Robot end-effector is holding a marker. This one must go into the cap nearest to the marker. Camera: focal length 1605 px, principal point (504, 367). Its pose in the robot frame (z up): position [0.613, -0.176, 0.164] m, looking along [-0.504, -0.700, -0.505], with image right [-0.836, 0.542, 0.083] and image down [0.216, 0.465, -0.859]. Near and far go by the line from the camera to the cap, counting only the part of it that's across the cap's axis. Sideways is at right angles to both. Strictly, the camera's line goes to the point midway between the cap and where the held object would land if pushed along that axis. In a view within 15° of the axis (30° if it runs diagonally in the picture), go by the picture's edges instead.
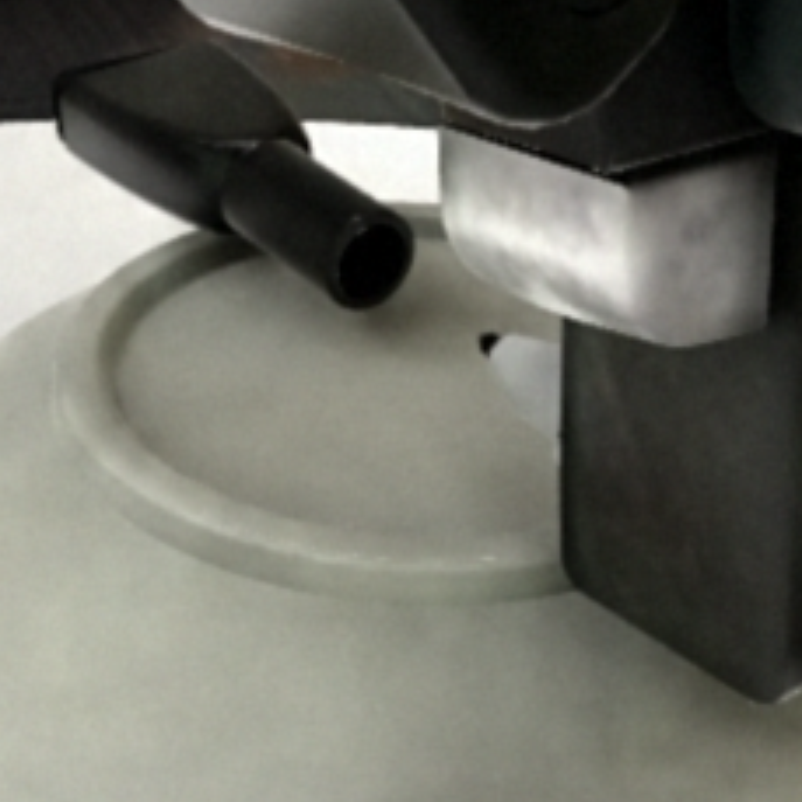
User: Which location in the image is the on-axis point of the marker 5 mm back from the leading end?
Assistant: (515, 361)
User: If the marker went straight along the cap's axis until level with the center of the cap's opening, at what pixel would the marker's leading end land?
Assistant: (356, 250)
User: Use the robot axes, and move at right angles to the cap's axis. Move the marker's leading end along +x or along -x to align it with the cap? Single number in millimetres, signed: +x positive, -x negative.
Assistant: -1.9
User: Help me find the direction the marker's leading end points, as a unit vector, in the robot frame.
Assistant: [0.10, -0.99, 0.00]
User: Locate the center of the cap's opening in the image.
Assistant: (372, 261)
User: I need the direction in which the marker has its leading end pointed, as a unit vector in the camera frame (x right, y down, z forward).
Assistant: [-0.62, -0.44, 0.65]
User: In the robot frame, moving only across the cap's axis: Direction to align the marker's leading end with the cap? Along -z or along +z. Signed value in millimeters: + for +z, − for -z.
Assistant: -1.7
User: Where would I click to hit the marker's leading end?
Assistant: (477, 334)
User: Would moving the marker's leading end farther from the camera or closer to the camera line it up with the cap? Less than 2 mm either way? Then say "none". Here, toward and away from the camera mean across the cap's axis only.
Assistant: farther
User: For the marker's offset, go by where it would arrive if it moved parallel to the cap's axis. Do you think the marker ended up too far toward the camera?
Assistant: Yes
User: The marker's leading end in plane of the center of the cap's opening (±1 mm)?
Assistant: no
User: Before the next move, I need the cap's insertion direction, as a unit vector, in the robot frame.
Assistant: [0.11, -0.99, 0.01]
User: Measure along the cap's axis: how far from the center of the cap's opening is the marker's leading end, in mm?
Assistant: 17.7 mm
